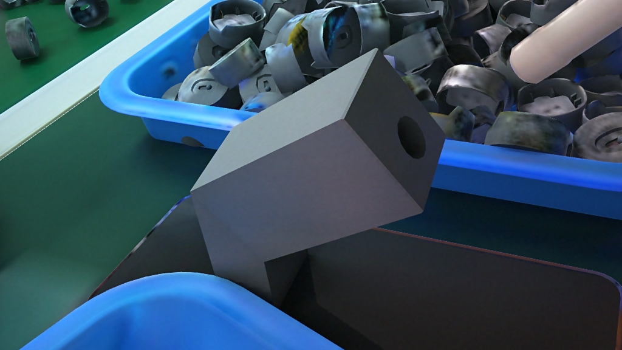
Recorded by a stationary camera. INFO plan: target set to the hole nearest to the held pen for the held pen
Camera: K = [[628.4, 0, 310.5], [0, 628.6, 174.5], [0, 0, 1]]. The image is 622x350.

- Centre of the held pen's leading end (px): [520, 68]
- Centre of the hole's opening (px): [411, 137]
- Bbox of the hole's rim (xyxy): [397, 116, 425, 159]
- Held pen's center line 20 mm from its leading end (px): [607, 8]
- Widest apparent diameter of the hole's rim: 45 px
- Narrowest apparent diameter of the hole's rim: 24 px
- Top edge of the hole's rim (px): [402, 116]
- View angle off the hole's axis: 59 degrees
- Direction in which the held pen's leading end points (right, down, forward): [-0.57, 0.44, 0.69]
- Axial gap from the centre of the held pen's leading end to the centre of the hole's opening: 31 mm
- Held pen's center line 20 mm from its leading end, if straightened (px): [619, 25]
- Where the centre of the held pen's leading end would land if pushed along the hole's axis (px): [401, 121]
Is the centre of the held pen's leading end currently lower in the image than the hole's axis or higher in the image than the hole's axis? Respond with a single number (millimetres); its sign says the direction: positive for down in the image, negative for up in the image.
-5
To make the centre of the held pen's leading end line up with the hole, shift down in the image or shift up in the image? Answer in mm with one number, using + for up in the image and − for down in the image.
-5
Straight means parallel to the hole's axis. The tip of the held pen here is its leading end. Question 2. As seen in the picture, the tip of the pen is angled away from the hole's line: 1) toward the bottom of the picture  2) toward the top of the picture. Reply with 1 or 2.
1
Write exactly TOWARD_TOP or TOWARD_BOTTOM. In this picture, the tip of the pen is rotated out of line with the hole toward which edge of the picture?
TOWARD_BOTTOM
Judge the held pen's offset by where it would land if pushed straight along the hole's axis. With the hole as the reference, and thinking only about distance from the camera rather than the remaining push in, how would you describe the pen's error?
Closer to the camera than the target
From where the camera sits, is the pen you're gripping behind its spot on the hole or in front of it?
In front
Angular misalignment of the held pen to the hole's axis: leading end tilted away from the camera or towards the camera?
Away
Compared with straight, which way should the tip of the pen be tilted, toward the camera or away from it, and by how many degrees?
Toward the camera, 4°
